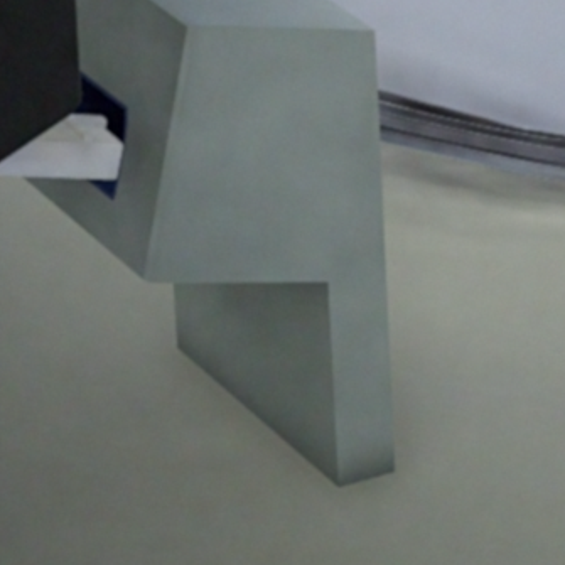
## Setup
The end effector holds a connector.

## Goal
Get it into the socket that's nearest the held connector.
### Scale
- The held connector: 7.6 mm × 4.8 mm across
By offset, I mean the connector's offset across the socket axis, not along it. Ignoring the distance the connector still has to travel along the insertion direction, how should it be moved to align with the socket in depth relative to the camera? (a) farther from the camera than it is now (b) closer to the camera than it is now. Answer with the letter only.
a
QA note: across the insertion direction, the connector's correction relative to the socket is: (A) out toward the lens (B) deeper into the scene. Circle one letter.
B
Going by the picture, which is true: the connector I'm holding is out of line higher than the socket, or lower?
lower
